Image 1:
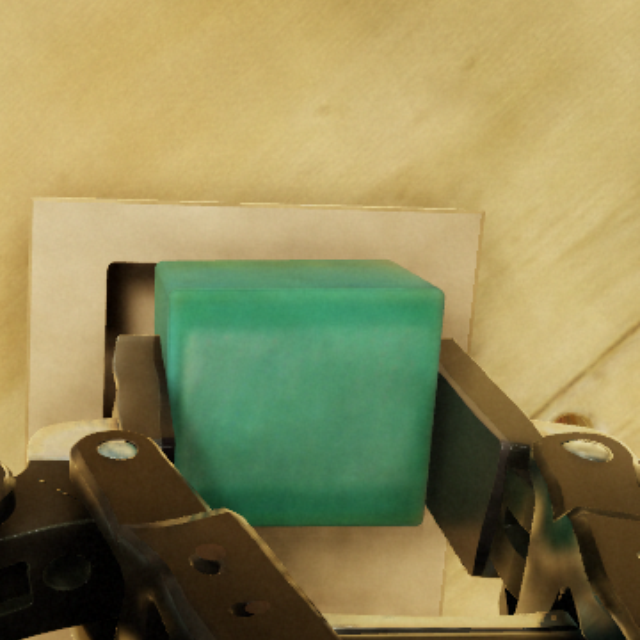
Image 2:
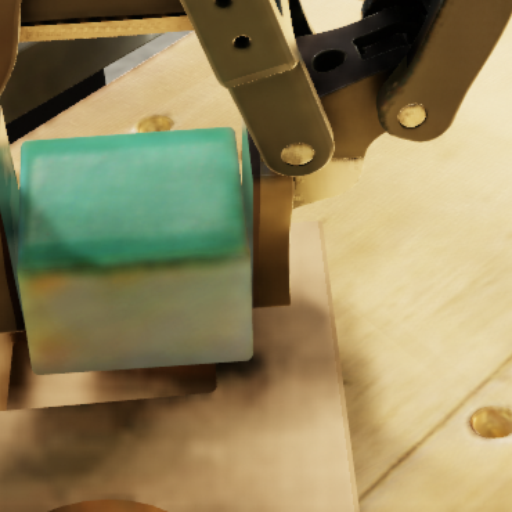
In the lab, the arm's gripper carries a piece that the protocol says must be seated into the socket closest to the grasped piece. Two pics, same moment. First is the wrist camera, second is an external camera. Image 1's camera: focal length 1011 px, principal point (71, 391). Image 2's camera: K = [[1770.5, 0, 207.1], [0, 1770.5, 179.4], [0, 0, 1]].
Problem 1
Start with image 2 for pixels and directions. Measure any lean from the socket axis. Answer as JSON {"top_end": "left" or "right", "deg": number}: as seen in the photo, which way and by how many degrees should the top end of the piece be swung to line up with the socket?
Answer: {"top_end": "left", "deg": 3}
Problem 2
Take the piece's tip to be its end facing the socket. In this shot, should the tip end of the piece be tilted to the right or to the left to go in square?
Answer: It should be tilted to the right.
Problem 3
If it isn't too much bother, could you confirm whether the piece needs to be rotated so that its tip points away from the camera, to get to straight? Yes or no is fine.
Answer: No
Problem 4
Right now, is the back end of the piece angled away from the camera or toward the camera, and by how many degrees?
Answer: Toward the camera, 5 degrees
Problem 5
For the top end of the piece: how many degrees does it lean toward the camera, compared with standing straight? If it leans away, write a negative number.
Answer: +5°
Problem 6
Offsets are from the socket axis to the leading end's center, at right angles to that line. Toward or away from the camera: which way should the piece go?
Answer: Toward the camera
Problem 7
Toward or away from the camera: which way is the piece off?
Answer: Away from the camera
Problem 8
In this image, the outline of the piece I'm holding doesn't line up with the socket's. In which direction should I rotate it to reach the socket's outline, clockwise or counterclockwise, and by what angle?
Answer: Clockwise, 2°.
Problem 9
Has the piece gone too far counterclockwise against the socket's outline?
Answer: Yes
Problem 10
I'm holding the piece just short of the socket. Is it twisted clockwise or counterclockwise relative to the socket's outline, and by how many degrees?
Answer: Counterclockwise, 2 degrees.
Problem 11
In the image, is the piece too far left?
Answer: No
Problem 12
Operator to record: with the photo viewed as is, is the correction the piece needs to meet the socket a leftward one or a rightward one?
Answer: Leftward
